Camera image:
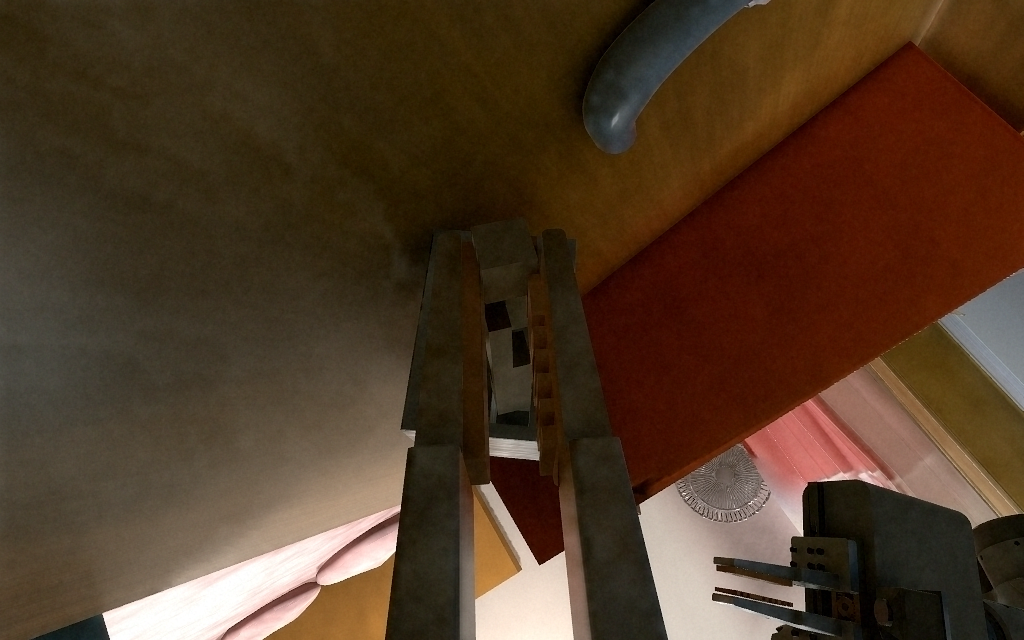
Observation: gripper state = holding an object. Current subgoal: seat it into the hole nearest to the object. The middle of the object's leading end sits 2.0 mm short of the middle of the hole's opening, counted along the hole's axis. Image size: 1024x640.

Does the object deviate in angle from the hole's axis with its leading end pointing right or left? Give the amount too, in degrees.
0 deg

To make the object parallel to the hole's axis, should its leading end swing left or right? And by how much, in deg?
0 deg

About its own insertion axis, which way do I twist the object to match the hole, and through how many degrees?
Clockwise, through 19 degrees.

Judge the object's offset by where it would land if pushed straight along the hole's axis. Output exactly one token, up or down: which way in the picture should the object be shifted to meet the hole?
down

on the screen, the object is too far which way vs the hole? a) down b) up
b

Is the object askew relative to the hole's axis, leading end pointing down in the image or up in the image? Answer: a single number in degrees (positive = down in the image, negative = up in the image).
7

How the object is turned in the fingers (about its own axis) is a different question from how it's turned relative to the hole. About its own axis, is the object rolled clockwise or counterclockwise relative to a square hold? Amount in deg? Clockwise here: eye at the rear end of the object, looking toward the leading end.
Counterclockwise, 11 deg
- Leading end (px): (510, 396)
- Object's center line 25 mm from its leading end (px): (508, 360)
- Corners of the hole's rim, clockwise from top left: (493, 385), (531, 388), (528, 426), (489, 422)
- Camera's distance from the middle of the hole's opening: 15.6 cm
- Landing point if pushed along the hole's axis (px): (510, 398)
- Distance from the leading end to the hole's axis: 2 mm
